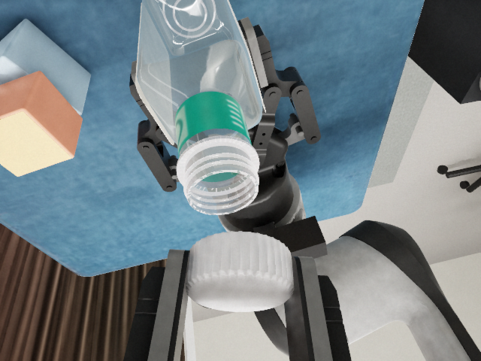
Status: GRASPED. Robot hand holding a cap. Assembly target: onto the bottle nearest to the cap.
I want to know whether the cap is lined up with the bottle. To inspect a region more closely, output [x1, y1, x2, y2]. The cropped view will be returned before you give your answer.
[110, 130, 320, 340]
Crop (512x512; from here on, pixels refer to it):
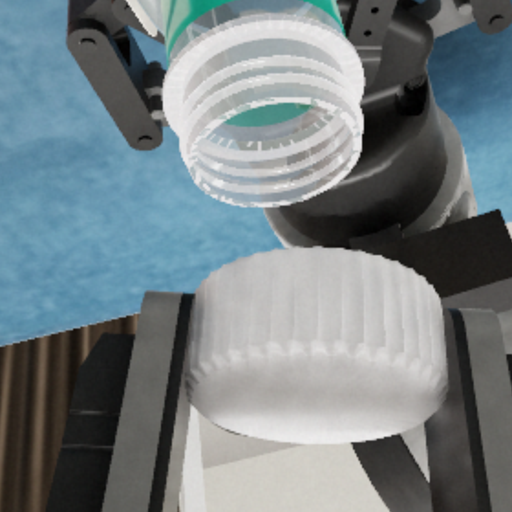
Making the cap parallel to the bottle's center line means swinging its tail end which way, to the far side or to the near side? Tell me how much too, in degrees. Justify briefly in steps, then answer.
Leading end at (316, 309)
10 mm back along its center line: (315, 376)
If it were straight, that would be at (329, 375)
The difference has a component of 0.5 px to the near side
At about 2.69 px/mm, that's 0.5 / 2.69 = 0.2 mm
Its tail end leans asin(0.2 / 10) = 1° that way, so its leading end points to the far side
=> far side, 1°
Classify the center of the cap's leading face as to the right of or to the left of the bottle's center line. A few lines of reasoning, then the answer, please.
Leading end at (316, 309), bottle at (276, 157)
Gap along the axis ≈ 29.0 mm
Pushed straight on, it lands at (285, 156)
Its miss has a component of 8.6 px right
Scale that way ≈ 5.79 px/mm
Offset = 8.6 / 5.79 = 1.5 mm
=> right
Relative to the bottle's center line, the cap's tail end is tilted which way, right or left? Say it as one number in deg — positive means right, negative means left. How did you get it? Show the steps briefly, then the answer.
Leading end at (316, 309)
10 mm back along its center line: (315, 376)
If it were straight, that would be at (329, 375)
The difference has a component of 14.3 px left
At about 7.16 px/mm, that's 14.3 / 7.16 = 2.0 mm
Its tail end leans asin(2.0 / 10) = 12° that way, so its leading end points right
=> -12
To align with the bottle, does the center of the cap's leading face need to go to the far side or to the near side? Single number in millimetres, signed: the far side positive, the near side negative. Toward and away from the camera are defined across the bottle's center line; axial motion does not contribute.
-0.4
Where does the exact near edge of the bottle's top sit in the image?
(264, 99)
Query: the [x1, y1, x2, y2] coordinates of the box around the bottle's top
[188, 97, 361, 208]
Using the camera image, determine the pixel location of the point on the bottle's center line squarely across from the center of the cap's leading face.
(306, 310)
